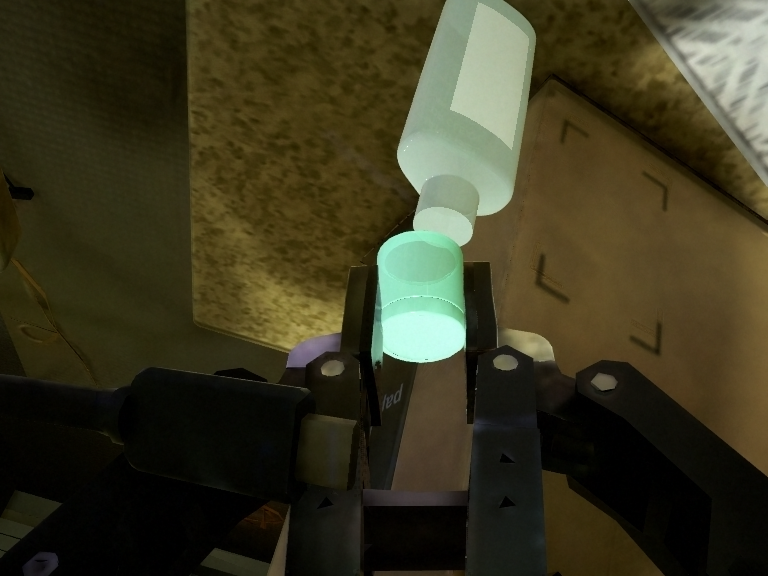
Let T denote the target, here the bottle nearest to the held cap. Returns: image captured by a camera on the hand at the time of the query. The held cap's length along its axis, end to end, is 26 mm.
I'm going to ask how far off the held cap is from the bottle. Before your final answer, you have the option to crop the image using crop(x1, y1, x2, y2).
crop(270, 130, 560, 420)
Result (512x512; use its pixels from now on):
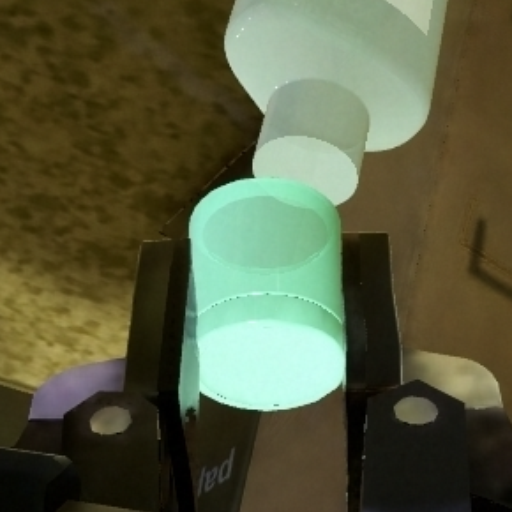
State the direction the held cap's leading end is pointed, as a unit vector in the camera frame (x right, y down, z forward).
[0.02, -0.80, 0.60]
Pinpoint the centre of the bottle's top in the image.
[304, 173]
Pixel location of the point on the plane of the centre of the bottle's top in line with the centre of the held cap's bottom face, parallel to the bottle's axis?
[290, 126]
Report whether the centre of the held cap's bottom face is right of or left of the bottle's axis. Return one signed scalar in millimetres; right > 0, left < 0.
-4.1
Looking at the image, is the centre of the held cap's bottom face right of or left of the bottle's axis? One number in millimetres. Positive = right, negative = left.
-4.1
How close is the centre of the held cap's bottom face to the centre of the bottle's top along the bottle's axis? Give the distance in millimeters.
20.7 mm
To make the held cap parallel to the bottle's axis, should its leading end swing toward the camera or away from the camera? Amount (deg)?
toward, 1.6°
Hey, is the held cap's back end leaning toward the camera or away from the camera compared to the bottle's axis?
toward
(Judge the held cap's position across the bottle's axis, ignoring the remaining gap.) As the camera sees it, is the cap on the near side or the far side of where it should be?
the near side
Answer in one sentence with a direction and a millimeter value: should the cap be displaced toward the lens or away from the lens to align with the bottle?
It should be displaced 10.1 mm away from the lens.
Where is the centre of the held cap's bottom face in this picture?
[264, 225]
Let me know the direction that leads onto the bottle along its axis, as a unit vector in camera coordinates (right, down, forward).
[0.22, -0.78, 0.58]
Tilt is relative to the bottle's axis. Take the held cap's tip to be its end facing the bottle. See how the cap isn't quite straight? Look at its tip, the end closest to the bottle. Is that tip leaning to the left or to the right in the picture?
Left
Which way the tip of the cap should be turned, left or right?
It should be turned to the right.
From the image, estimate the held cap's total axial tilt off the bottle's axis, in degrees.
11.6°
